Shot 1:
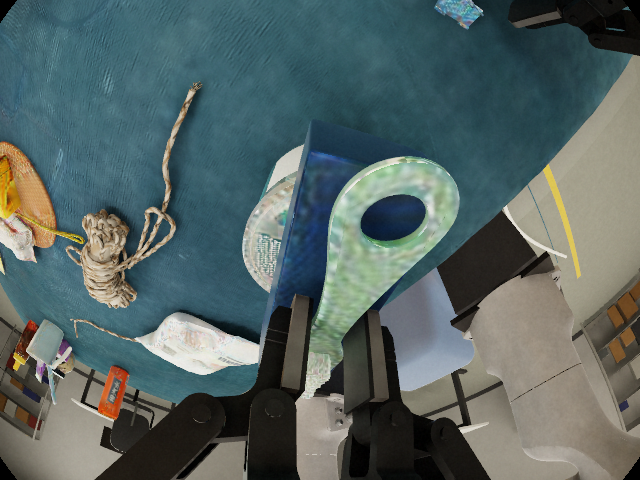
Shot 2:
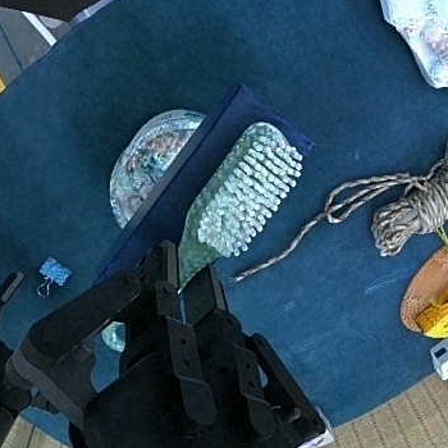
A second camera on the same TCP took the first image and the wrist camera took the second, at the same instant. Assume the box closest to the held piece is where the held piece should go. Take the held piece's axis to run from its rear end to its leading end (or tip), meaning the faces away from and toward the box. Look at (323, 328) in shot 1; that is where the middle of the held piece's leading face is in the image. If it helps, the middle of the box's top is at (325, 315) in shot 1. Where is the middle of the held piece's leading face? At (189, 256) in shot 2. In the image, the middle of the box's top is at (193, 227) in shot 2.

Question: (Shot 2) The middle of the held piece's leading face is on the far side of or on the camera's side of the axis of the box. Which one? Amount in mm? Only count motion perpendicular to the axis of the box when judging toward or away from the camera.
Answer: 10 mm to the far side
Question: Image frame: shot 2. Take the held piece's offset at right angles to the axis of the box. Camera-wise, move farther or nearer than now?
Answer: Nearer
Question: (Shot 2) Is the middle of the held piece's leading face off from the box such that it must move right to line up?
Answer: Yes
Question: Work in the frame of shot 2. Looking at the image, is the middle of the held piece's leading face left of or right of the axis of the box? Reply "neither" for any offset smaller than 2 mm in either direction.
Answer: Left
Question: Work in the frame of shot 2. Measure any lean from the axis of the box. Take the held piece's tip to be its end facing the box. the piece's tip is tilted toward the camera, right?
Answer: no
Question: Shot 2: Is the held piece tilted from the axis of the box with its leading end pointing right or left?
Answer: Left
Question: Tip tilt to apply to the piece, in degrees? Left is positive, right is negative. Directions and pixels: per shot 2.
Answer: -4°
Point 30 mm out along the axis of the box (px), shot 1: (327, 373)
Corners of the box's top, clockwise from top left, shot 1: (308, 146), (461, 191), (331, 375), (258, 367)
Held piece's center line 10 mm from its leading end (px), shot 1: (322, 350)
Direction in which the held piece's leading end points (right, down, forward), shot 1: [0.02, -0.71, 0.70]
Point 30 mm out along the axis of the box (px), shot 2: (195, 256)
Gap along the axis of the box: 14 mm
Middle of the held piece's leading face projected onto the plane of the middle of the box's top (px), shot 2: (189, 243)
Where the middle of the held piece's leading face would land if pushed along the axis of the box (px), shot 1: (322, 302)
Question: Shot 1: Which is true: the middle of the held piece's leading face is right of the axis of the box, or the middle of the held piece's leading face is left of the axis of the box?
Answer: Left
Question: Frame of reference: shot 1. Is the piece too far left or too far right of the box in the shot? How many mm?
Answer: Left, 1 mm
